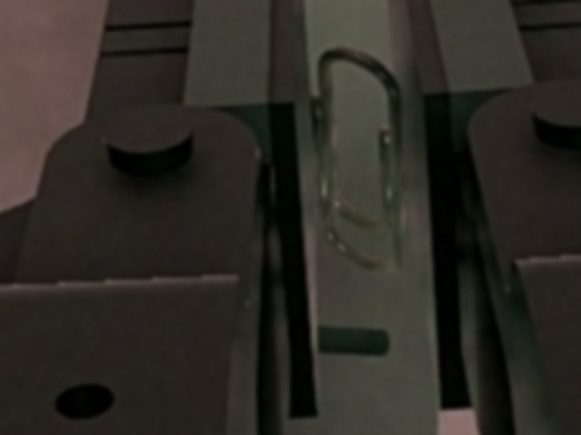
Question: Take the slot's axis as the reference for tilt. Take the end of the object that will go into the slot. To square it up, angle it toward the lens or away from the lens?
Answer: Toward the lens
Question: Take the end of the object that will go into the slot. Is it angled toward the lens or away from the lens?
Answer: Away from the lens
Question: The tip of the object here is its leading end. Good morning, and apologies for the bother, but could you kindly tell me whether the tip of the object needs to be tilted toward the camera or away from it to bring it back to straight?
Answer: Toward
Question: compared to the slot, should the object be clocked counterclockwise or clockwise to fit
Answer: counterclockwise
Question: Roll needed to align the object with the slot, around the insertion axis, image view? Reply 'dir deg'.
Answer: ccw 25
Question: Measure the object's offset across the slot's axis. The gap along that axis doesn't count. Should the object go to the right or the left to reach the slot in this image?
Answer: The left
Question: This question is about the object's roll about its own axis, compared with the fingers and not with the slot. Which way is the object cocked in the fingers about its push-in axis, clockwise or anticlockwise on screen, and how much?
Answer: clockwise, 31°
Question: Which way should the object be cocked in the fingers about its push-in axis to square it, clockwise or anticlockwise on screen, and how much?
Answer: anticlockwise, 31°
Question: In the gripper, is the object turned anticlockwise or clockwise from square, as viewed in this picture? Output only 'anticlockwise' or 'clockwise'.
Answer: clockwise
